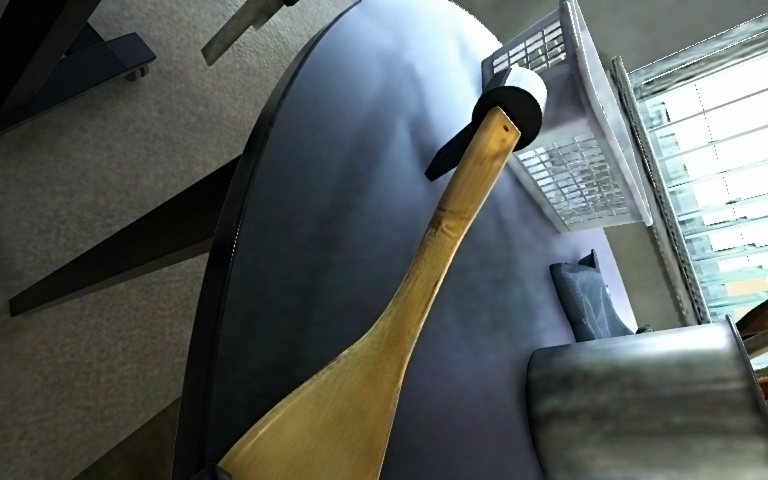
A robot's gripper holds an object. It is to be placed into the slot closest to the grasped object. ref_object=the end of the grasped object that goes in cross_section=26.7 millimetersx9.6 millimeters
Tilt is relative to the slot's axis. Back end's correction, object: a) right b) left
a
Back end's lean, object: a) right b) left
b
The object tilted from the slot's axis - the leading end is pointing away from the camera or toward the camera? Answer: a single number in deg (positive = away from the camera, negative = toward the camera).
-10
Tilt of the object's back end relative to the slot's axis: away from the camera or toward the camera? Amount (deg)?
away, 10°
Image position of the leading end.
[505, 121]
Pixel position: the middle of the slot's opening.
[505, 121]
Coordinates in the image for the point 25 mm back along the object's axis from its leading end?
[495, 141]
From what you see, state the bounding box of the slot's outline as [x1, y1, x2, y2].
[486, 99, 525, 141]
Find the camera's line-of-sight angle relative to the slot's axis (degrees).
21°
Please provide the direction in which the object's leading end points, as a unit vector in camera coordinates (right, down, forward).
[0.43, -0.66, 0.62]
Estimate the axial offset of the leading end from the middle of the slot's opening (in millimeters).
1.1 mm
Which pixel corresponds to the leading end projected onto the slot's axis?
[505, 121]
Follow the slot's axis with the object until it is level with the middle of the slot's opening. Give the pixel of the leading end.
[505, 121]
